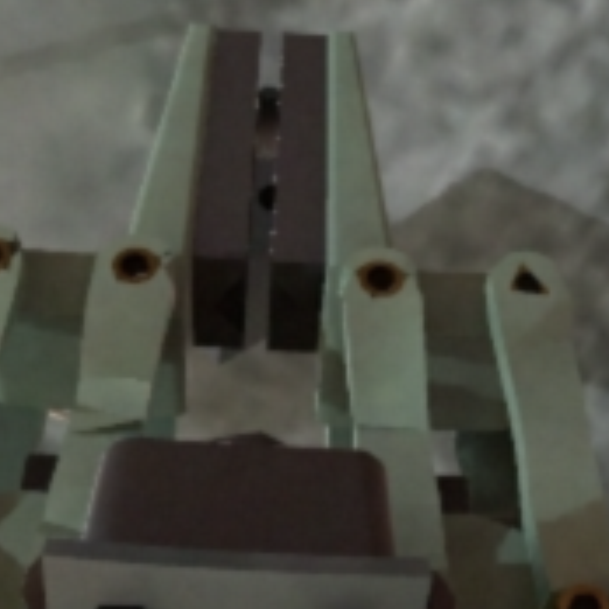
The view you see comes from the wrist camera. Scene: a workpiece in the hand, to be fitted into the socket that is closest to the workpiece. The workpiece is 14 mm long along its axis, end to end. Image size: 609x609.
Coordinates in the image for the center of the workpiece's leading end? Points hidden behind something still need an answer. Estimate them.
(265, 150)
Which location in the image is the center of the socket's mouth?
(276, 198)
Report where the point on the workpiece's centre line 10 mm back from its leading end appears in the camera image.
(268, 107)
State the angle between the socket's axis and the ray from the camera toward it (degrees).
45
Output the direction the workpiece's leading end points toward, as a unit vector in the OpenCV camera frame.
[-0.05, 0.76, 0.65]
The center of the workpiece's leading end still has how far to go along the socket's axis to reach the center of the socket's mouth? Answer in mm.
8 mm
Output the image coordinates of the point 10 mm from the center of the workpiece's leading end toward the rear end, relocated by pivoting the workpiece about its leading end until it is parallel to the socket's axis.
(269, 108)
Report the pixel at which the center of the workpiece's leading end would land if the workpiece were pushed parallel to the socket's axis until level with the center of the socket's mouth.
(262, 181)
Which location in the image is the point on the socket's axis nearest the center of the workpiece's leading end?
(279, 167)
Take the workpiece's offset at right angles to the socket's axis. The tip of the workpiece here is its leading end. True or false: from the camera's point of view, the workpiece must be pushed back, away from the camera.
False
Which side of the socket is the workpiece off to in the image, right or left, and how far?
Left, 3 mm
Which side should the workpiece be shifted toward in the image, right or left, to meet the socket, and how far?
Right, 3 mm
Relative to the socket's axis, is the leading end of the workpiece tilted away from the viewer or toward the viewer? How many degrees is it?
0 degrees
